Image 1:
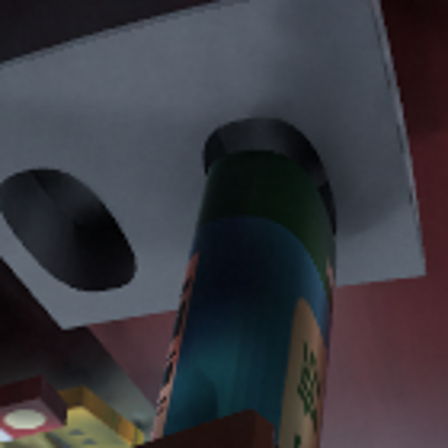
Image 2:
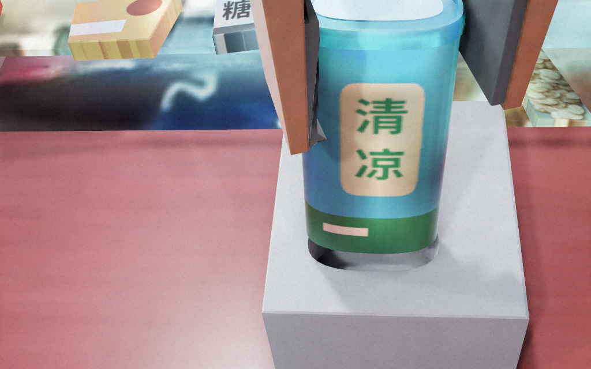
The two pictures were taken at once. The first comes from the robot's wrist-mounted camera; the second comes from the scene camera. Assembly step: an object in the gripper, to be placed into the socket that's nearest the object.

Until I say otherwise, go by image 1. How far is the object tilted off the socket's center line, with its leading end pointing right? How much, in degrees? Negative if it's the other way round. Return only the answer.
6

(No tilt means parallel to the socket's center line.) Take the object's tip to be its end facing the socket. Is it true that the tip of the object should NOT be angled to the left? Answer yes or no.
no

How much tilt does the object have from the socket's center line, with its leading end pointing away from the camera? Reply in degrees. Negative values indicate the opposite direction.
1

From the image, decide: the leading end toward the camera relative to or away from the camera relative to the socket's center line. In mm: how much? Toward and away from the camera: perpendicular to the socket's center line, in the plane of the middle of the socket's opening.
0.3 mm away

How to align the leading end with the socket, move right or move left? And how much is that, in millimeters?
0.2 mm left
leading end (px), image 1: (274,226)
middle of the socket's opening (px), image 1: (273,195)
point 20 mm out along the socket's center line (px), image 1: (272,277)
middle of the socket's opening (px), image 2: (372,241)
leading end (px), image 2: (371,226)
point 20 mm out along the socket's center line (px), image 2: (371,201)
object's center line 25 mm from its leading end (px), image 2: (372,166)
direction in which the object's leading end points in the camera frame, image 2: [0.05, 0.70, 0.71]
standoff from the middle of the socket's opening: 7.8 mm
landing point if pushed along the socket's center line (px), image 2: (371,241)
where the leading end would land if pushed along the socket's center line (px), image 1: (274,196)
